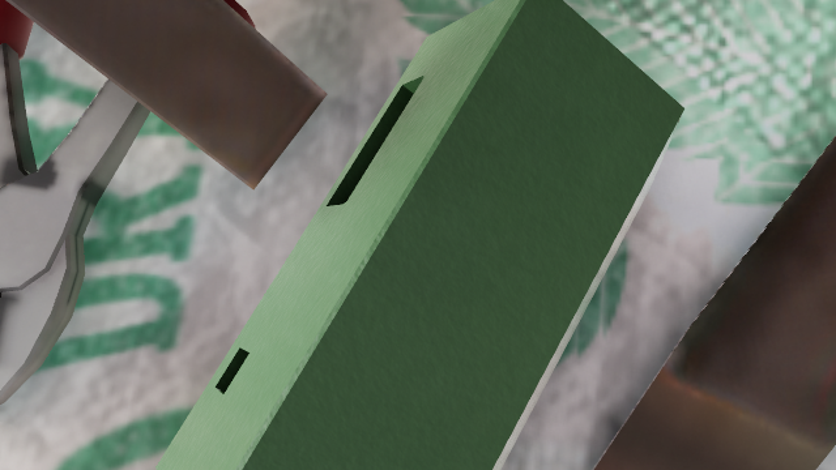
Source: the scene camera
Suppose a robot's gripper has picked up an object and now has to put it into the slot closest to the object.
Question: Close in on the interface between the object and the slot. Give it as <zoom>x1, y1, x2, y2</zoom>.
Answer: <zoom>40, 0, 470, 430</zoom>
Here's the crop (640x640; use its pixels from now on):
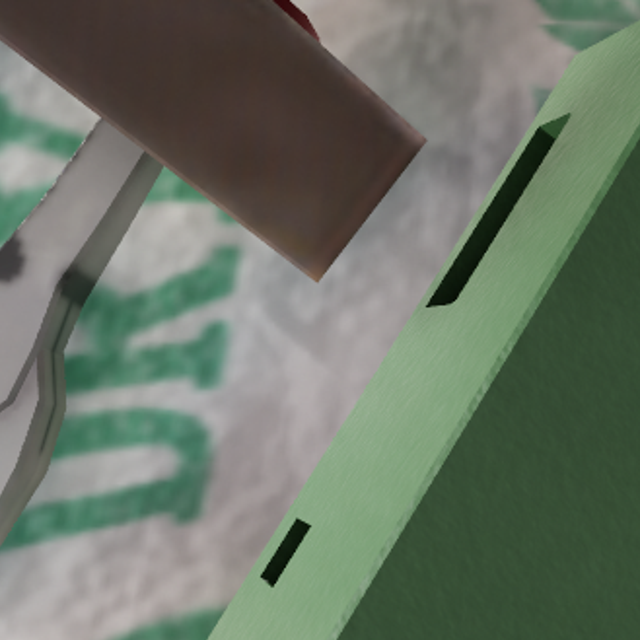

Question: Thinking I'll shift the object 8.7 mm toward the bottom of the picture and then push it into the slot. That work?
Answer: Not yet. That move goes the wrong way. Tilt the object's back end 4° toward the bottom of the picture and 5° away from the viewer, pivoting on its leading end. Turn it 11° anticlockwise, as seen from its back end. Move the object 8.7 mm toward the top of the picture. Then slide it straight in.

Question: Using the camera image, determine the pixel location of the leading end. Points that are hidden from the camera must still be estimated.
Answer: (371, 211)

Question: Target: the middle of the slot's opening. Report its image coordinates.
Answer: (498, 210)

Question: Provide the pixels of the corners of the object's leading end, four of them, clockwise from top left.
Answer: (421, 140), (432, 143), (318, 284), (311, 278)

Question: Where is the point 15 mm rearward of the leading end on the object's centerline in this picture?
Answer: (267, 126)

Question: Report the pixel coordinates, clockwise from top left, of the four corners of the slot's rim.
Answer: (538, 126), (574, 110), (453, 303), (424, 307)

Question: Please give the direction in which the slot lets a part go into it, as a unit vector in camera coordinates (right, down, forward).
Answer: [0.77, 0.55, 0.33]

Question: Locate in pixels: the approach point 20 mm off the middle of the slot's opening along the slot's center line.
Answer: (357, 106)

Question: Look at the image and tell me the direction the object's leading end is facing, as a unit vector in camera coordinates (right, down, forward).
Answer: [0.70, 0.58, 0.41]

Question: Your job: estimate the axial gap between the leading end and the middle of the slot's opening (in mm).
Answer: 11.7

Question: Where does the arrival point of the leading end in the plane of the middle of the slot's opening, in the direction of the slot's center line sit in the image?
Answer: (452, 268)
